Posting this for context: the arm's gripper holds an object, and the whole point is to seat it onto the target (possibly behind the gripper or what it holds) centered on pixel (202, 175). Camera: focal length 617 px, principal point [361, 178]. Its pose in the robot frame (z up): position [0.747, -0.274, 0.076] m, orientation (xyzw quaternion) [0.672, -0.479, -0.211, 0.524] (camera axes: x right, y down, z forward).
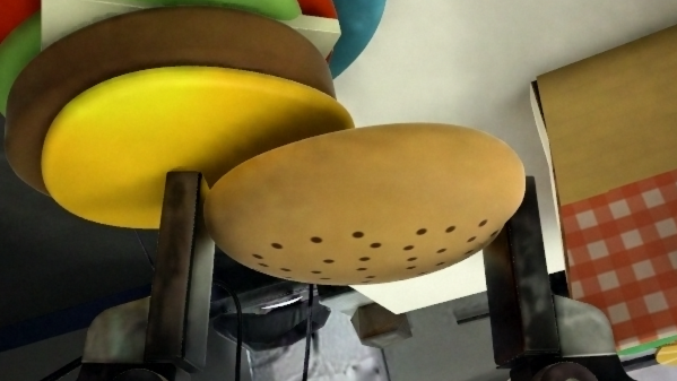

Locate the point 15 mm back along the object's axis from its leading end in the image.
[368, 243]
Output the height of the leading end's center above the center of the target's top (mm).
6
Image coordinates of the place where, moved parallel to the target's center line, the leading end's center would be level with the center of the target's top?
[354, 154]
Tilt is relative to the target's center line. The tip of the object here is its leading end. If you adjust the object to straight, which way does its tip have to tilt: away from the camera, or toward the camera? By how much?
Away from the camera, 2 degrees
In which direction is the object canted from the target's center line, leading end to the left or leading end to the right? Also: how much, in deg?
6° right
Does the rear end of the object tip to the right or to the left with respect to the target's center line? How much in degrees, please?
6° left
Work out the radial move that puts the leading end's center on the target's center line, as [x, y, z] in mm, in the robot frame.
[-10.4, 31.8, 0.0]
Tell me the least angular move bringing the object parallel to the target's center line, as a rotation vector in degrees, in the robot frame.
[5, 4, 0]
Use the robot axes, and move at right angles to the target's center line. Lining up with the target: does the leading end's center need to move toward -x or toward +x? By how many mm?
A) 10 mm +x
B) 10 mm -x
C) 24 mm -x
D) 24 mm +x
B
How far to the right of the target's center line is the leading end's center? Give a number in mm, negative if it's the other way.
+33
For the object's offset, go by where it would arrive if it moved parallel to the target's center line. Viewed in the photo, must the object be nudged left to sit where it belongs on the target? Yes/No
Yes
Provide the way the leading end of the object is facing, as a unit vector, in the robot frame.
[0.07, -0.08, -0.99]
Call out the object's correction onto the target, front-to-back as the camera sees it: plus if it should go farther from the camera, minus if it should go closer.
-4 mm
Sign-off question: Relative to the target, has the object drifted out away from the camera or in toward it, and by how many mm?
Out away from the camera, 4 mm
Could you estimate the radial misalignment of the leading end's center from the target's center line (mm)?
33
